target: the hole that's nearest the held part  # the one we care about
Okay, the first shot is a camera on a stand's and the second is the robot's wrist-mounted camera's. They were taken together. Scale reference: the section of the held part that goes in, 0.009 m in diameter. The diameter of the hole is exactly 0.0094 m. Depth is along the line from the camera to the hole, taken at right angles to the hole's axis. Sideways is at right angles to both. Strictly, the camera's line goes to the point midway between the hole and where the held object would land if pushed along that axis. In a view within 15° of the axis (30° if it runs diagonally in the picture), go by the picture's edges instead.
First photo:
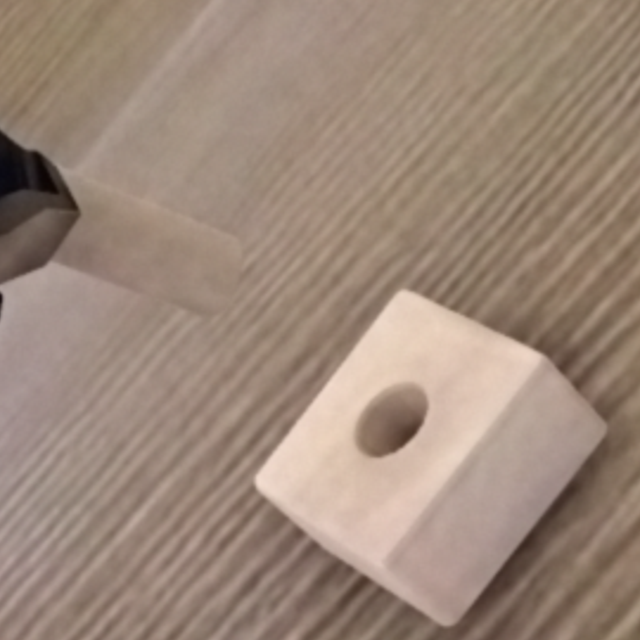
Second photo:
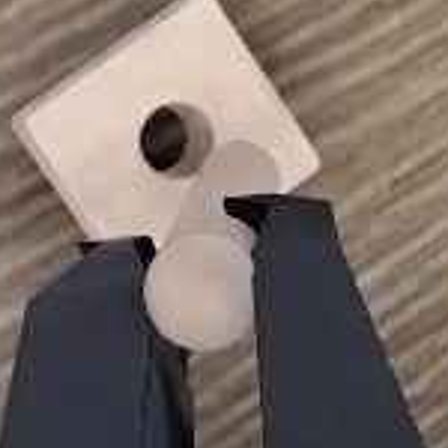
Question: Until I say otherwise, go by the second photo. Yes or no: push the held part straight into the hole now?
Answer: No. Tilt the held part's tail end 19° to the right and 6° toward the top of the picture, pivoting on its leading end. Move the held part 3.7 mm toward the top of the picture. Then push it straight in.
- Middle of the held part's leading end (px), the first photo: [219, 277]
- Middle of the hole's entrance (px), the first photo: [389, 417]
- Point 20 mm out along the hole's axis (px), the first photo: [287, 318]
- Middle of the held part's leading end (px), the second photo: [239, 180]
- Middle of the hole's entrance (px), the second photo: [177, 140]
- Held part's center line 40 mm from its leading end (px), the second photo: [207, 259]
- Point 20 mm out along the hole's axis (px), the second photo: [216, 144]
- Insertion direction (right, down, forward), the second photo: [-0.31, 0.07, 0.95]
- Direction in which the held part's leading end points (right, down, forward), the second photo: [0.02, -0.03, 1.00]
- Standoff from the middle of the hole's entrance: 32.0 mm
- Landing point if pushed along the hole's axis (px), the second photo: [174, 169]
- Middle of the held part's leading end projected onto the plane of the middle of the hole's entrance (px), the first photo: [389, 442]
